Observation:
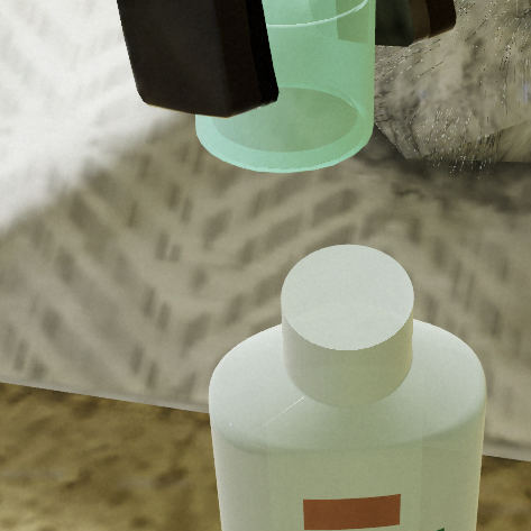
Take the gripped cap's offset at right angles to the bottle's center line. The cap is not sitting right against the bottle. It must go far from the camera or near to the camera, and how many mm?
Near to the camera, by 9.5 mm.
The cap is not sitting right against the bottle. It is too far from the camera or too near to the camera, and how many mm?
Too far from the camera, by 9.5 mm.
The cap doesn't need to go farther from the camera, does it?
No, it doesn't.
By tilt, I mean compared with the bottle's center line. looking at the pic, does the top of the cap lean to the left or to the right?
right
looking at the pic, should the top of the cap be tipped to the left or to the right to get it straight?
left
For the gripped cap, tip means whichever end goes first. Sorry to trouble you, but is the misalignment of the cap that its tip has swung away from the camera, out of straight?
No
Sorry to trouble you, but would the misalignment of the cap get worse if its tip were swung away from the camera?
No
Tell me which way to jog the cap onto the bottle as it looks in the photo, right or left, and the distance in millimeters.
Right, 7.4 millimeters
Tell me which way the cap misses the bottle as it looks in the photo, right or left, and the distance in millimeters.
Left, 7.4 millimeters
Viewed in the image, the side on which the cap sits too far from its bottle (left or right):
Left
